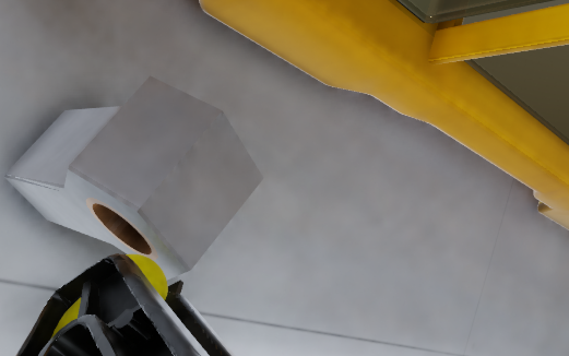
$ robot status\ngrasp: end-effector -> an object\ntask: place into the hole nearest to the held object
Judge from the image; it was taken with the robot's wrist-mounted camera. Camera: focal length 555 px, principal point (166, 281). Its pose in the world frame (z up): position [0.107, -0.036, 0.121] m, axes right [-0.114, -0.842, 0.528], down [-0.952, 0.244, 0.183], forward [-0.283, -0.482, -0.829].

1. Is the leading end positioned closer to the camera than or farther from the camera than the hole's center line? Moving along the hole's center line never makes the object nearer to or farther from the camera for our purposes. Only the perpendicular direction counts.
Closer

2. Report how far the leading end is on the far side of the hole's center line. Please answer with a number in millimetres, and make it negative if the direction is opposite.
-6.1

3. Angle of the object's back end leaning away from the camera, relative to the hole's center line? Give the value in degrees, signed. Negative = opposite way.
2

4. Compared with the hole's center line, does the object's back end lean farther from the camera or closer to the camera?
Farther

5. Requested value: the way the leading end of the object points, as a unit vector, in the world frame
[0.61, -0.79, 0.02]

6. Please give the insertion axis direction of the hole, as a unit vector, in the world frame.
[0.59, -0.81, 0.00]

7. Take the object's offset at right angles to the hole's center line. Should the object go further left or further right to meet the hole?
left

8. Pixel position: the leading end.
(153, 262)

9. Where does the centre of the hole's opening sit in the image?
(121, 229)

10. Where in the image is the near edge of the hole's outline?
(126, 221)

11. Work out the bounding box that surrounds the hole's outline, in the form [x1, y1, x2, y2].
[92, 203, 151, 254]

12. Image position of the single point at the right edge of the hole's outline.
(150, 254)

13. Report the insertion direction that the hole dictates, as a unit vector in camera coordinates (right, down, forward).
[0.61, -0.76, 0.22]

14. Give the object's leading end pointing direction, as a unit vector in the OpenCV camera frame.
[0.60, -0.77, 0.19]

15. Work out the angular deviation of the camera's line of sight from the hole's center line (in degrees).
76°

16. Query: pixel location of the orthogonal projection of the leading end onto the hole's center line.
(113, 239)

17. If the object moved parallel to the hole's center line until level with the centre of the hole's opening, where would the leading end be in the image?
(162, 251)
